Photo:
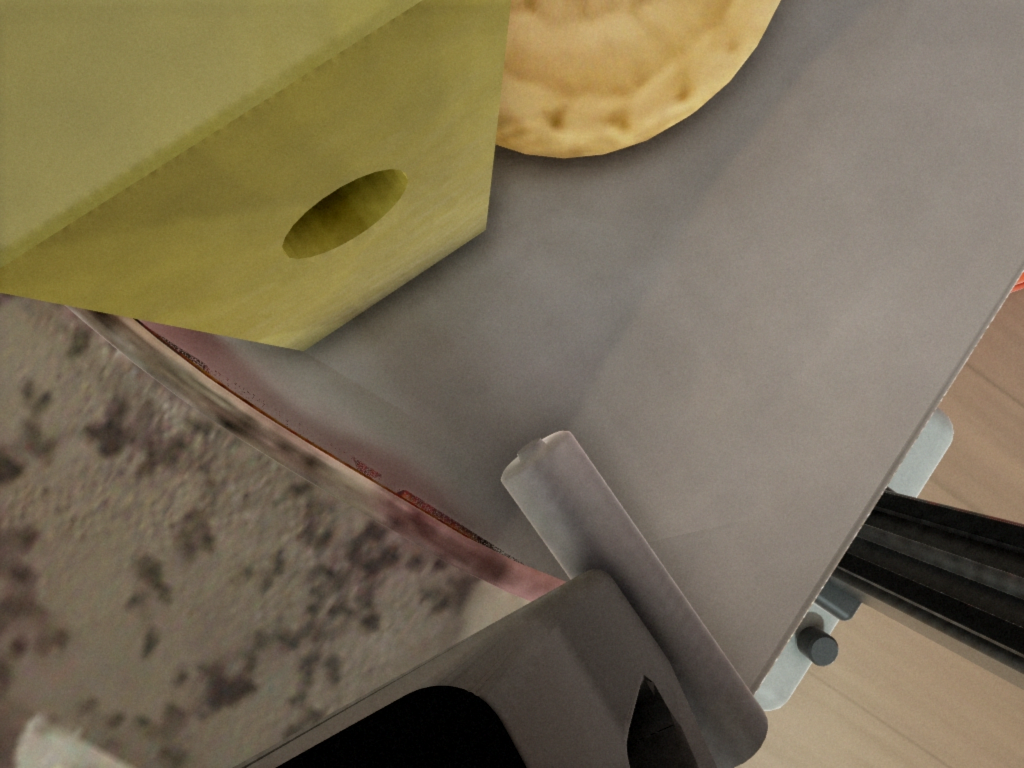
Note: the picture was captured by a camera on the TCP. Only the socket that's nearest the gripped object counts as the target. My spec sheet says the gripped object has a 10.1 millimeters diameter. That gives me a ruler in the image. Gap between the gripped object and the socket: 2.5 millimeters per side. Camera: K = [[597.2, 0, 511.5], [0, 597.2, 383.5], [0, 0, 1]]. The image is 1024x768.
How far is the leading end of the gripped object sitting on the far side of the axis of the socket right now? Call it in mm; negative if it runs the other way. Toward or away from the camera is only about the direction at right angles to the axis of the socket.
7.0
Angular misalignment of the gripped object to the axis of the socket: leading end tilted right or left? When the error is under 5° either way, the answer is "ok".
ok
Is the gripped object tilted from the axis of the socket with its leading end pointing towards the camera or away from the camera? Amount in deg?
1° towards
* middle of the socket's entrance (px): (347, 216)
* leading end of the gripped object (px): (528, 446)
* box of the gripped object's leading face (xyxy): [493, 421, 563, 471]
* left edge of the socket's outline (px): (286, 256)
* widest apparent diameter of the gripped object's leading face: 85 px
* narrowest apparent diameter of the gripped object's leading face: 14 px
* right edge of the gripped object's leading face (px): (563, 421)
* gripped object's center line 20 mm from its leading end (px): (621, 579)
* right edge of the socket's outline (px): (407, 176)
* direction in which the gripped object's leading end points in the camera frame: [-0.57, -0.82, -0.07]
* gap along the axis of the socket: 32.0 mm
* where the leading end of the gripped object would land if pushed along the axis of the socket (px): (375, 222)
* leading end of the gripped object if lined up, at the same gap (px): (518, 464)
